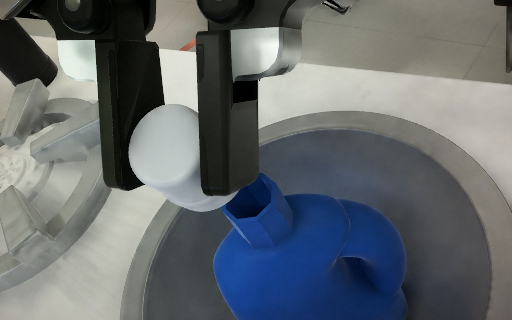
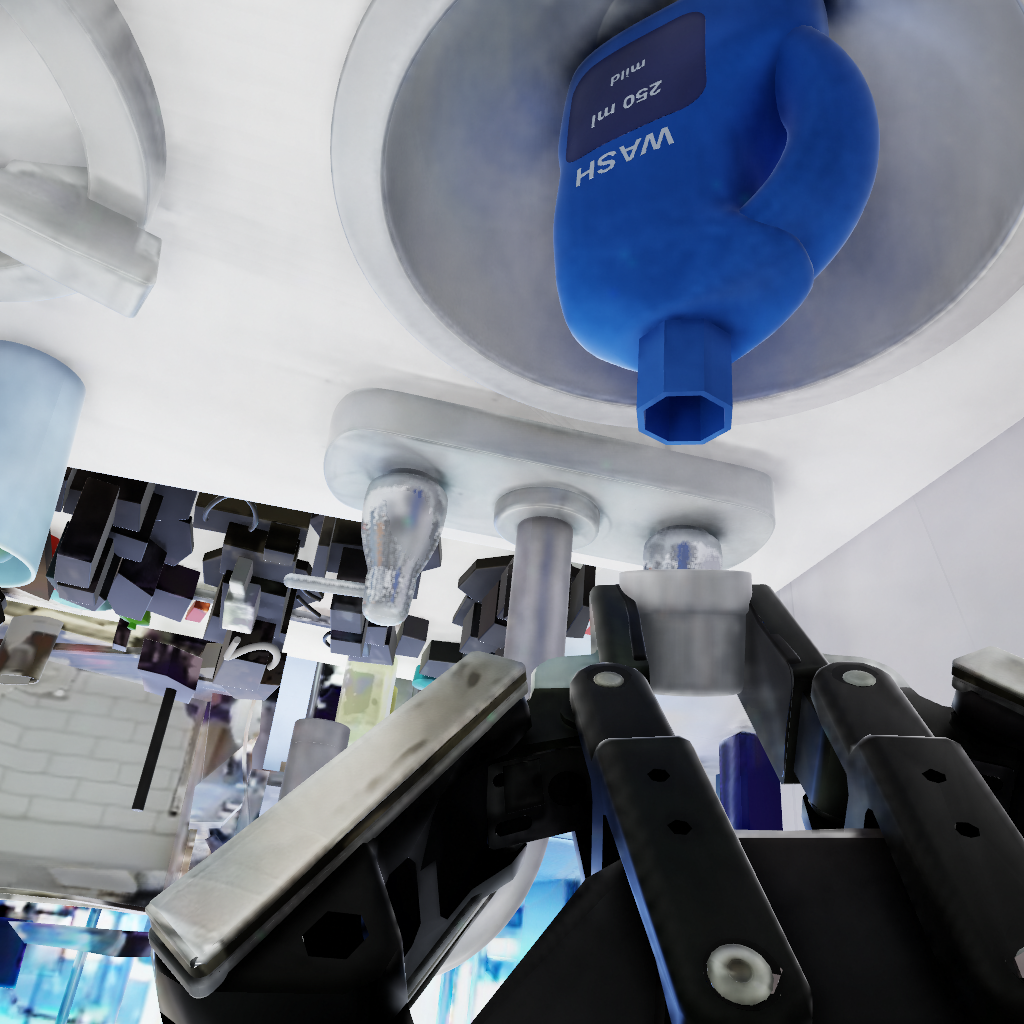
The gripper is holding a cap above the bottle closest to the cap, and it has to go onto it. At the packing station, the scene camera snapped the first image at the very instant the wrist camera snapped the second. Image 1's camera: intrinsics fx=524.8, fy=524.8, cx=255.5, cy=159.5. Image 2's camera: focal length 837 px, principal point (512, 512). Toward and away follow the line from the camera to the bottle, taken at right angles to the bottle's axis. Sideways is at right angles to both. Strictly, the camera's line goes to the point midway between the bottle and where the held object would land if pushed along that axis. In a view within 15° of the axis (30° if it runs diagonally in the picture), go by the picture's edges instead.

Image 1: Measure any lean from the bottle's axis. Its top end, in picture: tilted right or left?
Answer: left
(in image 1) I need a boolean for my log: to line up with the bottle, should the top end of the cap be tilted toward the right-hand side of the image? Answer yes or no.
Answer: yes
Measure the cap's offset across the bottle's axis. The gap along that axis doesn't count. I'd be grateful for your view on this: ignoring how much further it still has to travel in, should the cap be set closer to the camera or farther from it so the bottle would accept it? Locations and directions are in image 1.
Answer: farther
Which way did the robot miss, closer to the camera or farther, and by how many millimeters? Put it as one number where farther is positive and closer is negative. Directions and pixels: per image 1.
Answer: -7.6 mm
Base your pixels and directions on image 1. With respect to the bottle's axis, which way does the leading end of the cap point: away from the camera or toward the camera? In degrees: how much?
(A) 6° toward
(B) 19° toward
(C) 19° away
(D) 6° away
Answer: C
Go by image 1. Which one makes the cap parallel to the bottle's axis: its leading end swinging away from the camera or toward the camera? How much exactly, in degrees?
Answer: toward, 19°
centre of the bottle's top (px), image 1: (248, 197)
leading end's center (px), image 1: (206, 167)
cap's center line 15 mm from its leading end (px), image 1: (180, 152)
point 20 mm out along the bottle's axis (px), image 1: (224, 161)
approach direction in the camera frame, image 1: [0.35, 0.59, 0.72]
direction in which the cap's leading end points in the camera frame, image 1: [0.36, 0.25, 0.90]
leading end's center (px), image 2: (684, 572)
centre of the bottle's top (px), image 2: (684, 419)
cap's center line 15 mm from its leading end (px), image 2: (685, 649)
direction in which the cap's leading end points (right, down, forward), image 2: [0.01, -0.99, 0.12]
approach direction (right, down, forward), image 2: [0.09, -0.88, 0.47]
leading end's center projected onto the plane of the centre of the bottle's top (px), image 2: (683, 445)
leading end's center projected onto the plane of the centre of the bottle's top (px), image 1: (245, 221)
